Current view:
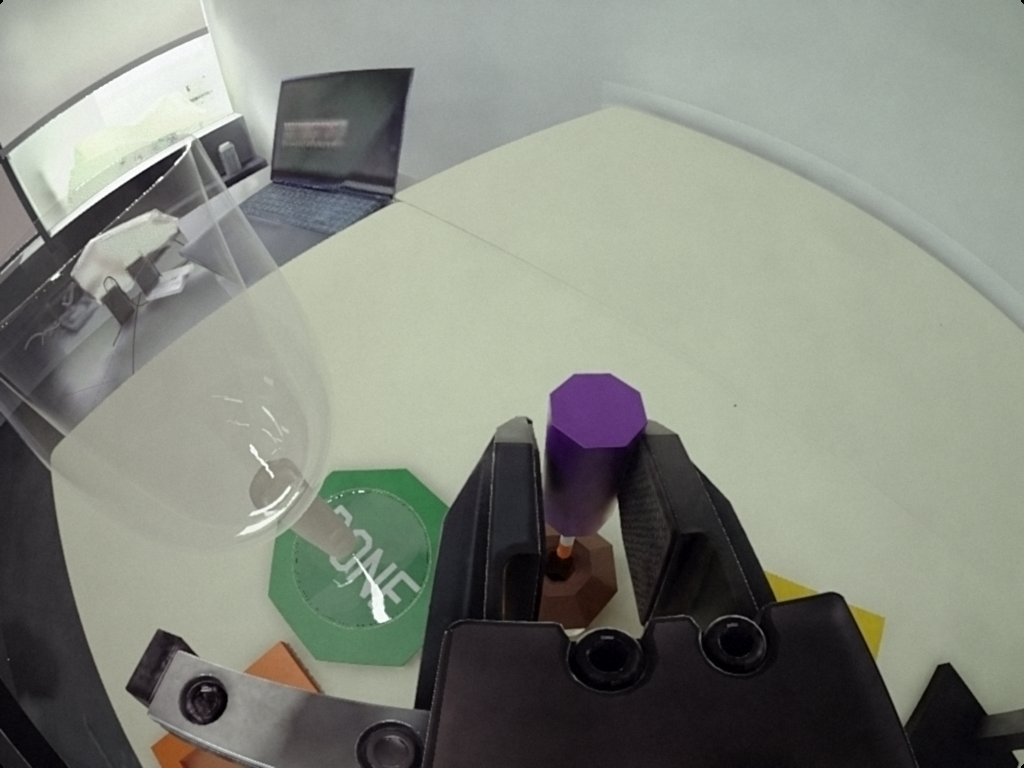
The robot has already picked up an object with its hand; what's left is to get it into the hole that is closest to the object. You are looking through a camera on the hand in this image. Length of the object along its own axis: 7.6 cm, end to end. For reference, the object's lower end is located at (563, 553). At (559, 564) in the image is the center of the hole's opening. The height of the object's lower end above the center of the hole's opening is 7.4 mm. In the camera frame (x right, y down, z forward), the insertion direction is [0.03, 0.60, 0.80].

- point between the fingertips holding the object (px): (581, 422)
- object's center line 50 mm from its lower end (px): (582, 478)
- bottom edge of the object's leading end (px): (563, 559)
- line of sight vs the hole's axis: 14°
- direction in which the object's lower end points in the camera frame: [0.01, 0.68, 0.74]
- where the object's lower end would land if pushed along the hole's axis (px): (561, 559)
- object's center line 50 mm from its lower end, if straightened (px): (580, 496)

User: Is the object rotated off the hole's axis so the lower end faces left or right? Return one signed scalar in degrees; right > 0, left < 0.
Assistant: -1

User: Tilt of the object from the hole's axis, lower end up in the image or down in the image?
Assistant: down

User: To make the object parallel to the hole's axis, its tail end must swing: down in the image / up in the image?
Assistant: down

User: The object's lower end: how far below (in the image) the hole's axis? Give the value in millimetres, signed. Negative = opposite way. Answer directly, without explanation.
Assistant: -2

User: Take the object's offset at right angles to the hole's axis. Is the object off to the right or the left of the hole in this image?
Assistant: The right

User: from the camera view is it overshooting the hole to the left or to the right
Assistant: to the right
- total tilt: 6°
